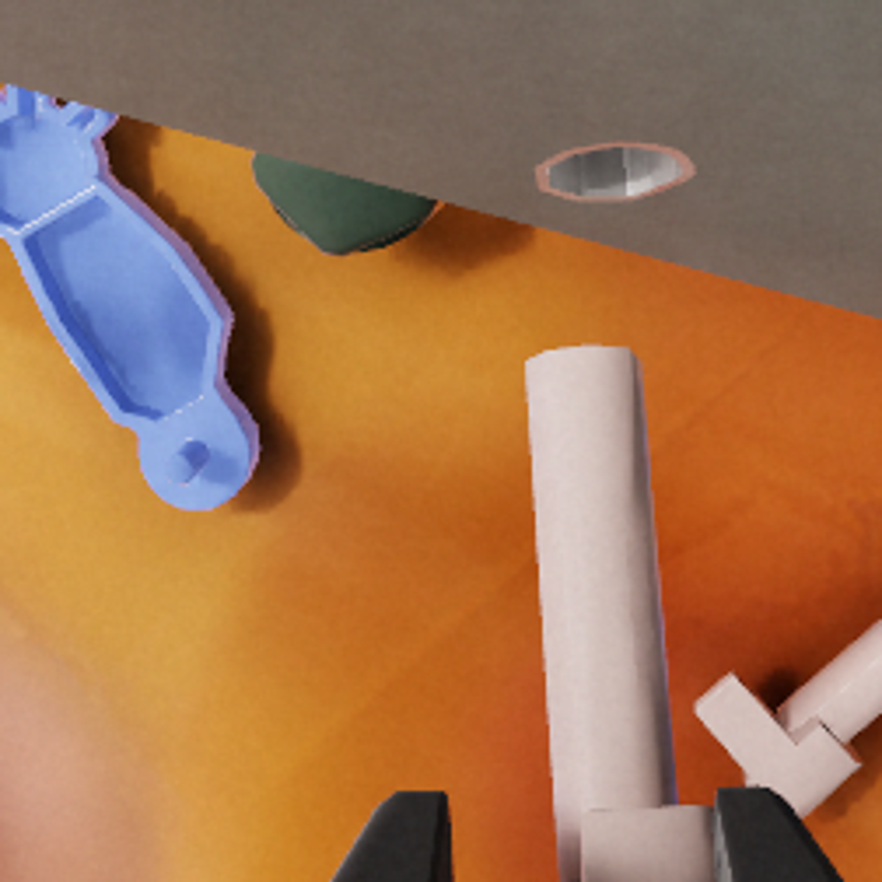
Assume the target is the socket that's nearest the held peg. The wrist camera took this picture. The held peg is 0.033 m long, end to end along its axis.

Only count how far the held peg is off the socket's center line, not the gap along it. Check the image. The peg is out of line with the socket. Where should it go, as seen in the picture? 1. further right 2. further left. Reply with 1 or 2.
1
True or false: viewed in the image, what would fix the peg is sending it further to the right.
True
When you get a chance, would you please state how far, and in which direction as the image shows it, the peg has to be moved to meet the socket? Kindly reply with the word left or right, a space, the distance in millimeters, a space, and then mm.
right 2.4 mm
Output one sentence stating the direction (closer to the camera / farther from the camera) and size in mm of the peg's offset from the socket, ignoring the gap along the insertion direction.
The peg is 3.6 mm closer to the camera.
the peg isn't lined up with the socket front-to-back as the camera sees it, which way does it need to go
back, away from the camera
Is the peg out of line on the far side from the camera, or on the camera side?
On the camera side, 3.6 mm.
